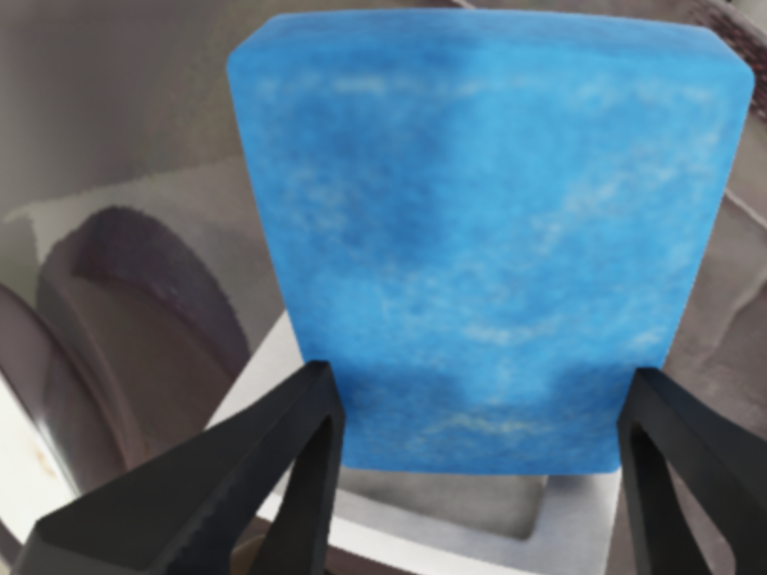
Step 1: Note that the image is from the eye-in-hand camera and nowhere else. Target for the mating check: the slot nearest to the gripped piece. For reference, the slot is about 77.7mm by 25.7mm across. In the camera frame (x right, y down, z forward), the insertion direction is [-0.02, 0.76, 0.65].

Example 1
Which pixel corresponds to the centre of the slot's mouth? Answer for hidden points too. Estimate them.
x=403, y=465
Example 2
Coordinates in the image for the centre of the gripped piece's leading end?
x=480, y=443
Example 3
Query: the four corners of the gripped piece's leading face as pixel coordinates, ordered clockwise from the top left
x=352, y=407, x=609, y=412, x=618, y=475, x=341, y=470
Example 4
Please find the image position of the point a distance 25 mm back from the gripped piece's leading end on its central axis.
x=481, y=389
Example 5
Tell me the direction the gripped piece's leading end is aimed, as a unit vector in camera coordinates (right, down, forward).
[-0.04, 0.76, 0.65]
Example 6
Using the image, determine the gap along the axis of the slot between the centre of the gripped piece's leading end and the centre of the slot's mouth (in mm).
7.5
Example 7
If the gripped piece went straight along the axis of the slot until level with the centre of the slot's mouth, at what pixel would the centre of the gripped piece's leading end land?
x=480, y=457
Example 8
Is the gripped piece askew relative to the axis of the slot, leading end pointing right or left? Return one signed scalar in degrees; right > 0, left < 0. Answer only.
-1
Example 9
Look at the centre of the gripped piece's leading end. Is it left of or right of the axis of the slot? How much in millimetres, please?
21.5 mm right
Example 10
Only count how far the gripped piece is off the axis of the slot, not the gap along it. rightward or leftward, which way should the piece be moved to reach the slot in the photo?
leftward
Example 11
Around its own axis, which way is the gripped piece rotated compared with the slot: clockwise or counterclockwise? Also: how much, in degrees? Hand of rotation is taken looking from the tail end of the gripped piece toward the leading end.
15° counterclockwise
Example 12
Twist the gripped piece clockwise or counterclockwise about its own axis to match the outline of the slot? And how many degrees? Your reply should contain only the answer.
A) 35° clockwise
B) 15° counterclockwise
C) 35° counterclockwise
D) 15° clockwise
D
